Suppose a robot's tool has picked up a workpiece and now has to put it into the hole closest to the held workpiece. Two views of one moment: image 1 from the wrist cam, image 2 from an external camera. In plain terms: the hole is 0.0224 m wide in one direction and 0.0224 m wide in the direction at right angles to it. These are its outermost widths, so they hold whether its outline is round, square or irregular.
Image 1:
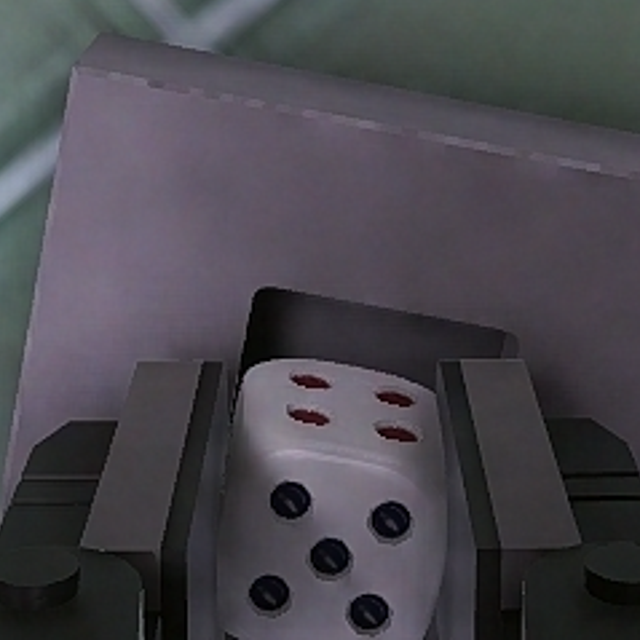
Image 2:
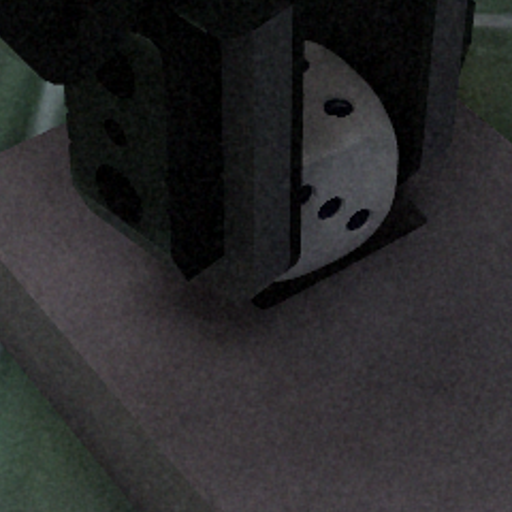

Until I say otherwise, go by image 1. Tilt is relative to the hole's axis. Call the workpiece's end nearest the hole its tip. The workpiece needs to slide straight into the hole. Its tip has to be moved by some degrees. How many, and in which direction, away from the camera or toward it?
3 degrees, away from the camera.

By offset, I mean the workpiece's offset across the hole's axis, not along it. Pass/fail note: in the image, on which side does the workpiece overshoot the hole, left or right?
Left

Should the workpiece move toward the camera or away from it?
toward

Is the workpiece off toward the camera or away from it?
away
